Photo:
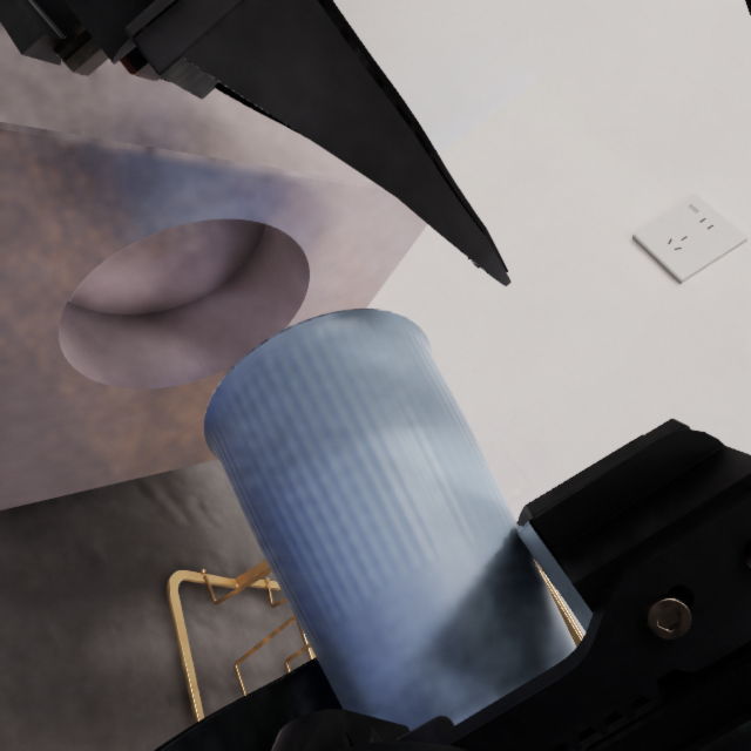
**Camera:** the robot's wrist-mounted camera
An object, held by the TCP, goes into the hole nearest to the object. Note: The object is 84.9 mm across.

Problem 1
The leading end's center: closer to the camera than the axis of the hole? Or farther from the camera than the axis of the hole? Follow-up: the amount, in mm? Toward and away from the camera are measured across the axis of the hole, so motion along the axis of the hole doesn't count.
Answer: Farther, 19 mm
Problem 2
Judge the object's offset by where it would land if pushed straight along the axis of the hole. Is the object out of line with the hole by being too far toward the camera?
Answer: No
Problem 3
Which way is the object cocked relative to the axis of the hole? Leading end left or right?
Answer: Right
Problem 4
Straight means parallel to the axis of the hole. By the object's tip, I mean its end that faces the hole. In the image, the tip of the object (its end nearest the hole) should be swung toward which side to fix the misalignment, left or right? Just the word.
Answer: left
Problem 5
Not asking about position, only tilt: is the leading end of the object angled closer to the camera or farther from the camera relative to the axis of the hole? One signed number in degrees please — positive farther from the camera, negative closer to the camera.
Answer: 12.0
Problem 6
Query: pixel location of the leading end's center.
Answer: (324, 399)
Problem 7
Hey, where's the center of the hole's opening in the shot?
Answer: (197, 315)
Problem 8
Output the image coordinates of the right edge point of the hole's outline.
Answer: (308, 263)
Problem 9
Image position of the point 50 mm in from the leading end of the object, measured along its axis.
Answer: (384, 519)
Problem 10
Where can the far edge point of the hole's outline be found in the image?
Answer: (231, 367)
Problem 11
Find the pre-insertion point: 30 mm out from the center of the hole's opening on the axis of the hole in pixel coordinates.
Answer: (230, 384)
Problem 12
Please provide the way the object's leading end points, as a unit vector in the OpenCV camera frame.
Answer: [-0.42, -0.71, 0.56]
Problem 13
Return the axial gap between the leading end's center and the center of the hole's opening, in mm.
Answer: 42 mm
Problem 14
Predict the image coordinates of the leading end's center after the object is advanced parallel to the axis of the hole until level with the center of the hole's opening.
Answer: (275, 311)
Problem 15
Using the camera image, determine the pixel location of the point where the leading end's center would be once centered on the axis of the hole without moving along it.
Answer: (244, 414)
